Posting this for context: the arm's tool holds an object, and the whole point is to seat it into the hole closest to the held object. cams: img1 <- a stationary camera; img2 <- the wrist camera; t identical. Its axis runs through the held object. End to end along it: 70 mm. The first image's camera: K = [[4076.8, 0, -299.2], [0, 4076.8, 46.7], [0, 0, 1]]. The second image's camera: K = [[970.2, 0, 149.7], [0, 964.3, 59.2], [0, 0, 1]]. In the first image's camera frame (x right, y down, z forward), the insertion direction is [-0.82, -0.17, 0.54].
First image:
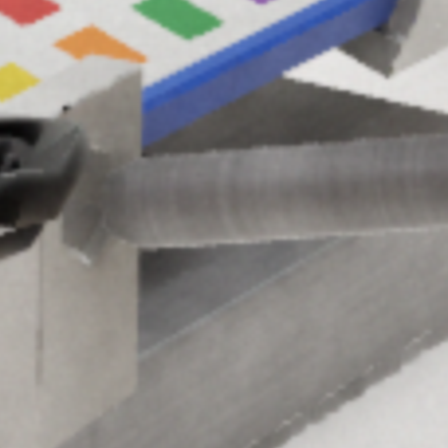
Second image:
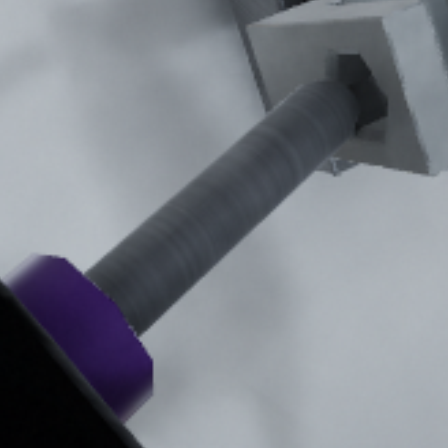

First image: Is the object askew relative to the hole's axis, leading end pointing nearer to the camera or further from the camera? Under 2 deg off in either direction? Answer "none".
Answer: nearer

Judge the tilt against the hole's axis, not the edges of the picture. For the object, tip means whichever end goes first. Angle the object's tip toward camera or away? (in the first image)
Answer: away

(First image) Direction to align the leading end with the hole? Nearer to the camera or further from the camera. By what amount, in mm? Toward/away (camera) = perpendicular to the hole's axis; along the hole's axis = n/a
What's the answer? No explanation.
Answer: further, 0.1 mm

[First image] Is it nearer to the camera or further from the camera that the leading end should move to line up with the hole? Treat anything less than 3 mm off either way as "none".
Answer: none

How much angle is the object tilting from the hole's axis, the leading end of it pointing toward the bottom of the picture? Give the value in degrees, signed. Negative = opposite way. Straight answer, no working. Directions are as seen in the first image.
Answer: +16

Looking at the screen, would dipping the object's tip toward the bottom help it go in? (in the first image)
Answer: No
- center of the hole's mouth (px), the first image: [92, 198]
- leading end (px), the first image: [110, 205]
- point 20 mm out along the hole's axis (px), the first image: [297, 244]
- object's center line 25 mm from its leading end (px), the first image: [387, 185]
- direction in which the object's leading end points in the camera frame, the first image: [-0.91, 0.09, 0.41]
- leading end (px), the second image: [339, 98]
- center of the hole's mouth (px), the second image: [354, 94]
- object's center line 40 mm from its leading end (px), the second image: [78, 334]
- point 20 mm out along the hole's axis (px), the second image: [201, 160]
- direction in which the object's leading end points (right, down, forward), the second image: [0.70, -0.53, 0.48]
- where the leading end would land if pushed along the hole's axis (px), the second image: [353, 92]
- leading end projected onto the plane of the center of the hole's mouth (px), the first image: [91, 201]
